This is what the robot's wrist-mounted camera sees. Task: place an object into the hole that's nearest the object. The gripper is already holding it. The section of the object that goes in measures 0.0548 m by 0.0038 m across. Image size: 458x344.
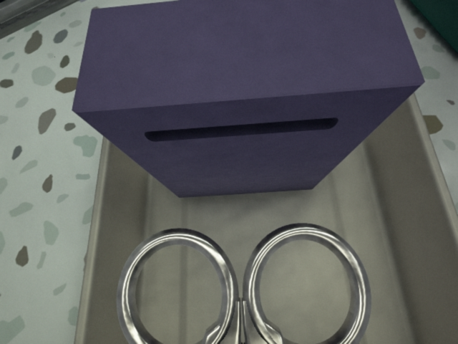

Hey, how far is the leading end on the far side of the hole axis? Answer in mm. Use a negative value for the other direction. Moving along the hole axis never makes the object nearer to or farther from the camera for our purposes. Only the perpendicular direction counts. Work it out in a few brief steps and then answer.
Leading end at (237, 225), hole at (239, 130)
Gap along the axis ≈ 28.9 mm
Pushed straight in, it lands at (231, 116)
Its miss has a component of 14.3 px to the near side
Scale that way ≈ 1.8 px/mm
Offset = 14.3 / 1.8 = 7.9 mm
So: -7.9
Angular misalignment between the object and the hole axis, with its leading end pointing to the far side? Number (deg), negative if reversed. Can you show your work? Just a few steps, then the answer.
Leading end at (237, 225)
20 mm back along its center line: (242, 321)
If it were straight, that would be at (243, 325)
The difference has a component of 3.0 px to the far side
At about 1.36 px/mm, that's 3.0 / 1.36 = 2.2 mm
Its tail end leans asin(2.2 / 20) = 6° that way, so its leading end points to the near side
So: -6
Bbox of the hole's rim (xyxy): [141, 117, 341, 142]
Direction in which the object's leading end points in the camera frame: [-0.04, -0.98, 0.22]
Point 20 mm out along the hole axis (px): (243, 195)
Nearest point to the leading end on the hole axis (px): (246, 228)
